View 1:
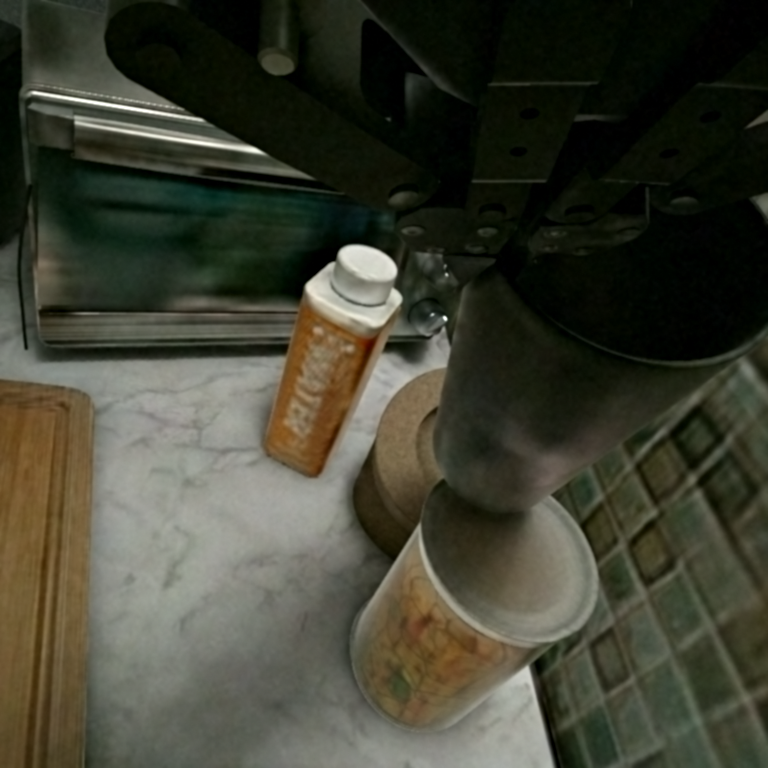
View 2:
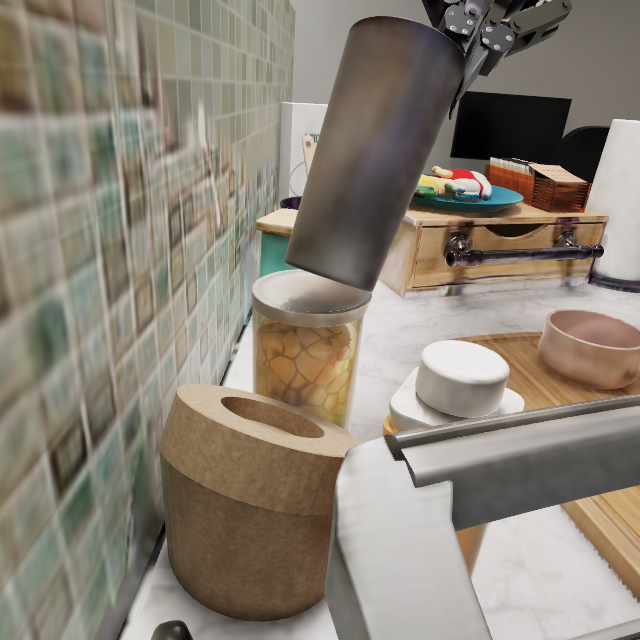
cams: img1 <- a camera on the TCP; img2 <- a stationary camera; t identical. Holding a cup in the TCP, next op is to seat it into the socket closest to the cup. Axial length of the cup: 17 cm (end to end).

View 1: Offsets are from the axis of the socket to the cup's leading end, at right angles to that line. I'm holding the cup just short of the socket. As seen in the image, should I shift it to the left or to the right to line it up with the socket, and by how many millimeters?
To the right, 6.7 mm
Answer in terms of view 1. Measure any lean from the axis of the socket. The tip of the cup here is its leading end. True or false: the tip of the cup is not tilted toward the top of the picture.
True
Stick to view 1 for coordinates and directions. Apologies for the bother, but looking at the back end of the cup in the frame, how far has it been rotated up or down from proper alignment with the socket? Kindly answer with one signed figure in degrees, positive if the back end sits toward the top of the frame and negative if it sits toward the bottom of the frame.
+5°
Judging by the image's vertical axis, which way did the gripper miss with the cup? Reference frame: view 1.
Down
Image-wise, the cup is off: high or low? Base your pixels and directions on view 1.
Low
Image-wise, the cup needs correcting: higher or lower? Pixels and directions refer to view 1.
Higher
